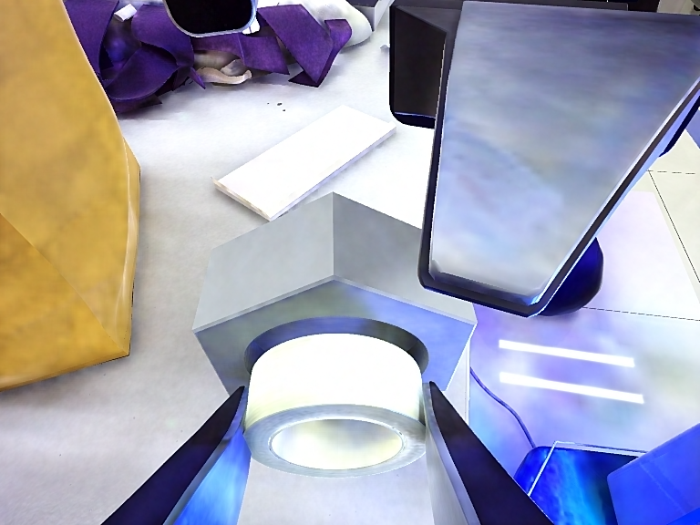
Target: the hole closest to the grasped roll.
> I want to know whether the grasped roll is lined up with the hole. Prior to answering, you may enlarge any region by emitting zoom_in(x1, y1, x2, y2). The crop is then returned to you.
zoom_in(140, 185, 480, 525)
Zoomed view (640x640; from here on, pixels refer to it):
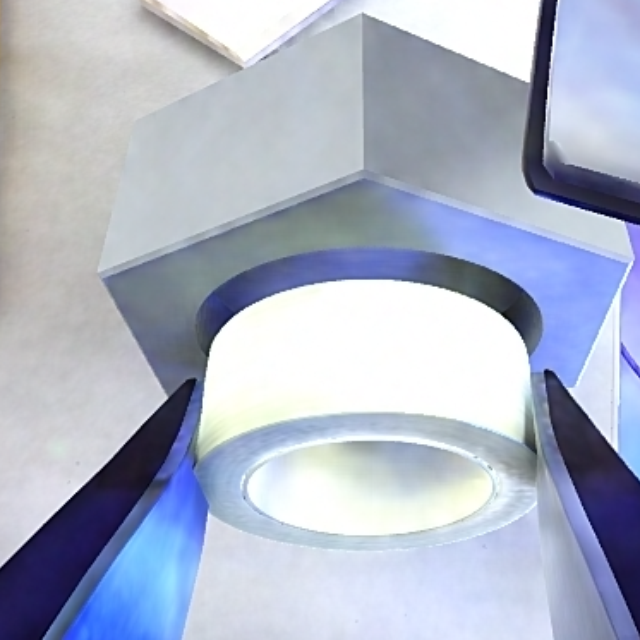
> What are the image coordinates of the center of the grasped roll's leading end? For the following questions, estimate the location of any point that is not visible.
[370, 369]
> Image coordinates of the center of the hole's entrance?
[371, 340]
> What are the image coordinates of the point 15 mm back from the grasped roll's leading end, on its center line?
[371, 472]
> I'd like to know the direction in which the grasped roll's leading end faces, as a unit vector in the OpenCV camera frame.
[-0.03, -0.70, 0.71]
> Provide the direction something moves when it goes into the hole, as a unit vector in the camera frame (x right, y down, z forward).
[-0.03, -0.76, 0.64]
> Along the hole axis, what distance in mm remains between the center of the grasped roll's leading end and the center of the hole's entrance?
4.2 mm
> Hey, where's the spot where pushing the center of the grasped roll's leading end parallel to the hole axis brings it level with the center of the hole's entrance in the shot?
[369, 342]
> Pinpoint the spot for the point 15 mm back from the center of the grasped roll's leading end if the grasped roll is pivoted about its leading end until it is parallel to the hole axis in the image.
[371, 476]
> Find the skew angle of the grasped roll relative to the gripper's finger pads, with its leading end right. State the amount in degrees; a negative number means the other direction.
-2
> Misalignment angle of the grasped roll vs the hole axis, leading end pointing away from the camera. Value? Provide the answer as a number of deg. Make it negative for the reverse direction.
5
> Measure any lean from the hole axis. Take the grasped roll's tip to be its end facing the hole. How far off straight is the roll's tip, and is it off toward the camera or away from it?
5°, away from the camera
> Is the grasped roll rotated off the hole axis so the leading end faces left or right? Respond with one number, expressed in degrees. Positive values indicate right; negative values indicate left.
0
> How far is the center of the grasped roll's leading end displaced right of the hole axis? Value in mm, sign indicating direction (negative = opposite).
-0.2
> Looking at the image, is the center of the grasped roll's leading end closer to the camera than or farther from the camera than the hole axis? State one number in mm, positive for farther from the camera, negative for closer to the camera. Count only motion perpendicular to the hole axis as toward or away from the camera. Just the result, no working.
0.7
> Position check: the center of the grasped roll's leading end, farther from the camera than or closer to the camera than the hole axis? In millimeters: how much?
Farther, 0.7 mm
